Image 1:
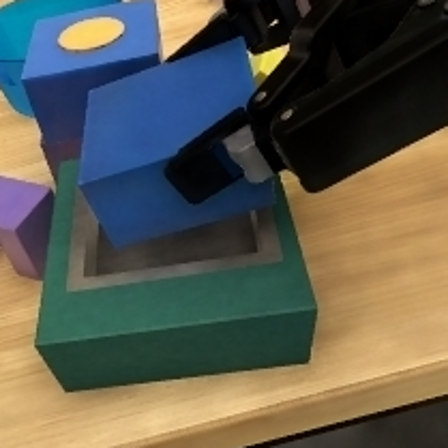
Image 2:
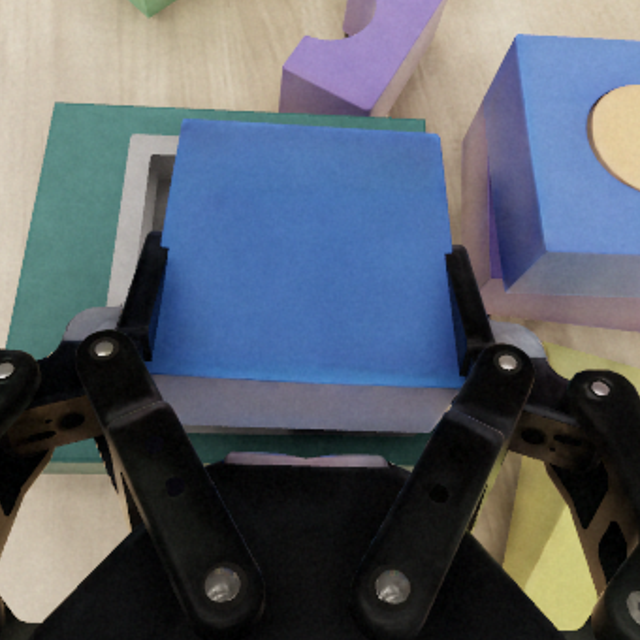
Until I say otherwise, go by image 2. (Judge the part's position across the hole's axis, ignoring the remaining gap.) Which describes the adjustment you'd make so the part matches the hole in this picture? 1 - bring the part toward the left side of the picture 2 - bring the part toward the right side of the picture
1
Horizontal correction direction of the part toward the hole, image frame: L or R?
L
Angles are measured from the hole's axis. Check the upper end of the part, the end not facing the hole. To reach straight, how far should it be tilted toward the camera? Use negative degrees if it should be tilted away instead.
10°
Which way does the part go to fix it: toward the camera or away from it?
Away from the camera, 11 mm.
